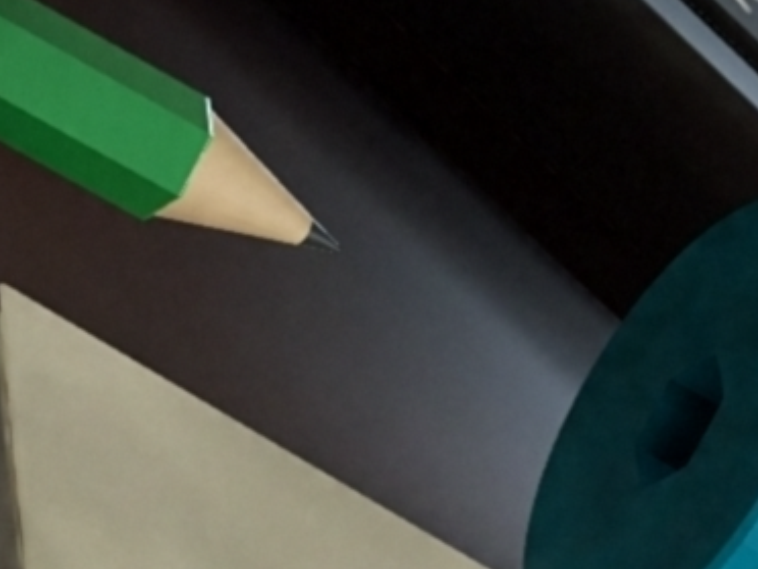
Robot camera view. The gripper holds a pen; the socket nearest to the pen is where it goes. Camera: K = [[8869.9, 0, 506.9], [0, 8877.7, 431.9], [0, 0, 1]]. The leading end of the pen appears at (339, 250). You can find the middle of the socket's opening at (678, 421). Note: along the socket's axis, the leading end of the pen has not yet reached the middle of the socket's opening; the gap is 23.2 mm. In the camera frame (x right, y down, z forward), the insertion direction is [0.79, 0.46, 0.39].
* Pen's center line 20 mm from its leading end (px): (48, 87)
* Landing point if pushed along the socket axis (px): (661, 439)
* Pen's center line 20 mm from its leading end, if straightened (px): (52, 81)
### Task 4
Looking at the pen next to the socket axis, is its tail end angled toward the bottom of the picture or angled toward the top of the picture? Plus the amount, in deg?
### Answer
Down, 1°
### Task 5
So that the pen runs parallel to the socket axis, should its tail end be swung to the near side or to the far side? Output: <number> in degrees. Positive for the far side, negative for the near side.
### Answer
0
